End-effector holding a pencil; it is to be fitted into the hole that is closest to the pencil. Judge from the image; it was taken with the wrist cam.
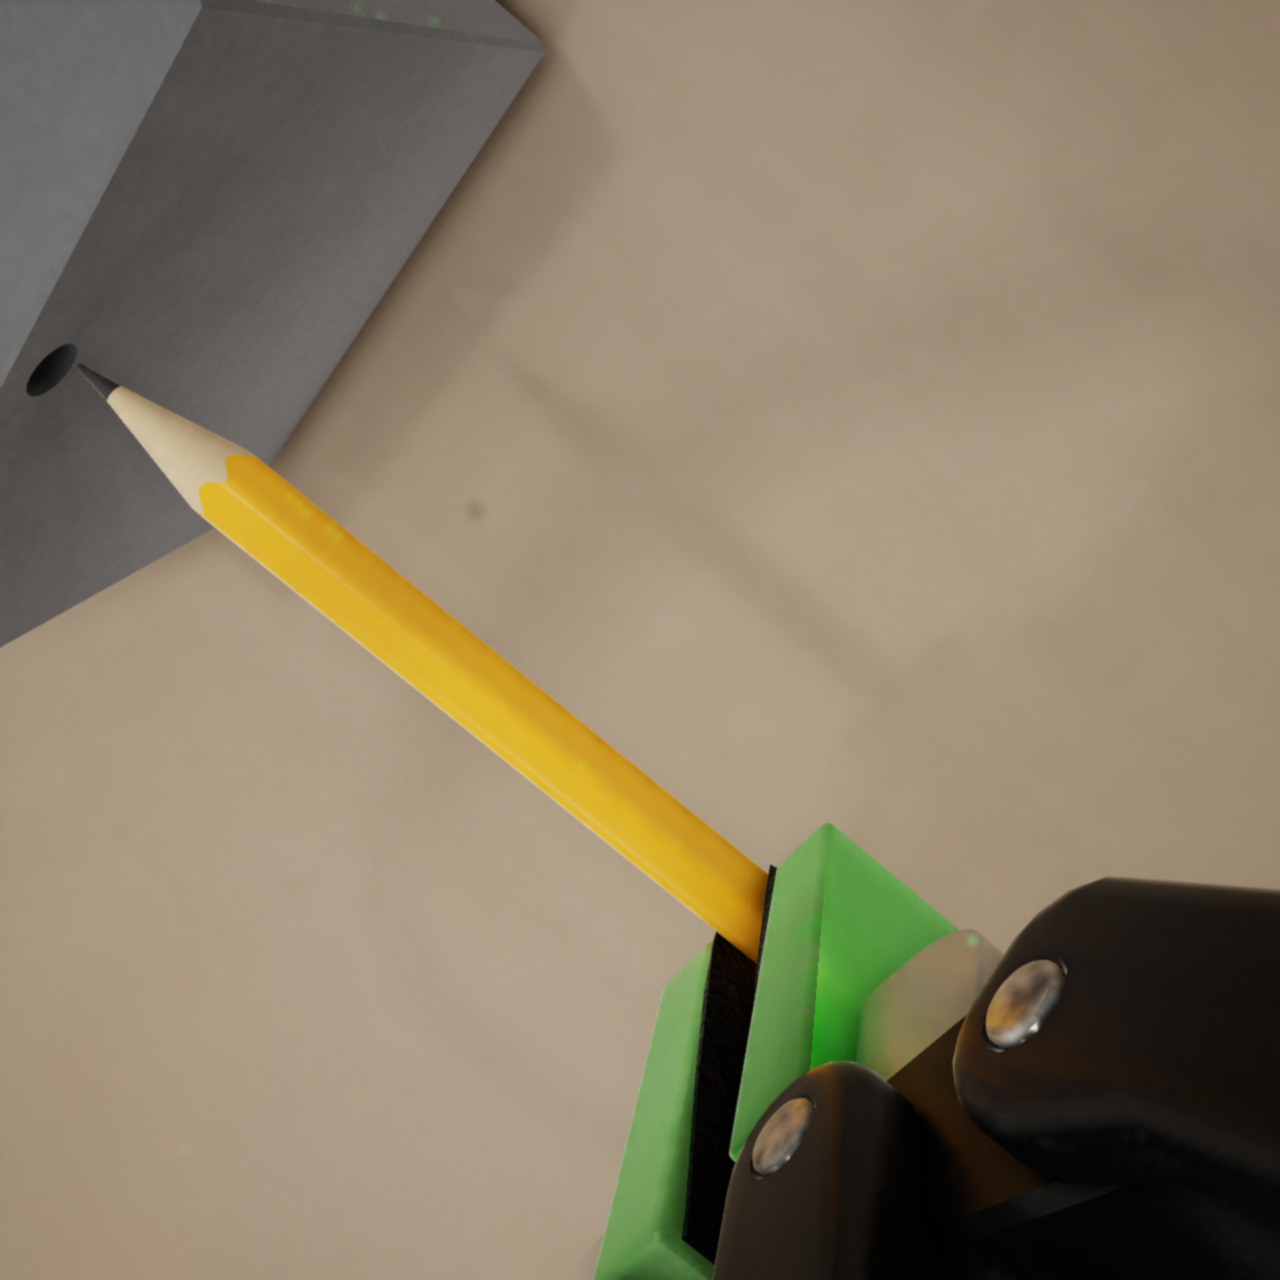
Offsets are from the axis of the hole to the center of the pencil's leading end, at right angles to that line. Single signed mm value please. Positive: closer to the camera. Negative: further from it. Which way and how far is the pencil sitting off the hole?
4
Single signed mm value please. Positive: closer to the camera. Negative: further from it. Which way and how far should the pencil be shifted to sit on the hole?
-4
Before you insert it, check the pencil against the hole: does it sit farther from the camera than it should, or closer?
Closer
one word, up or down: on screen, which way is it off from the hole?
up
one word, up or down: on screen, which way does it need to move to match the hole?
down
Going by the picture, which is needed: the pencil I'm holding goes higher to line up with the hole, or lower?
lower
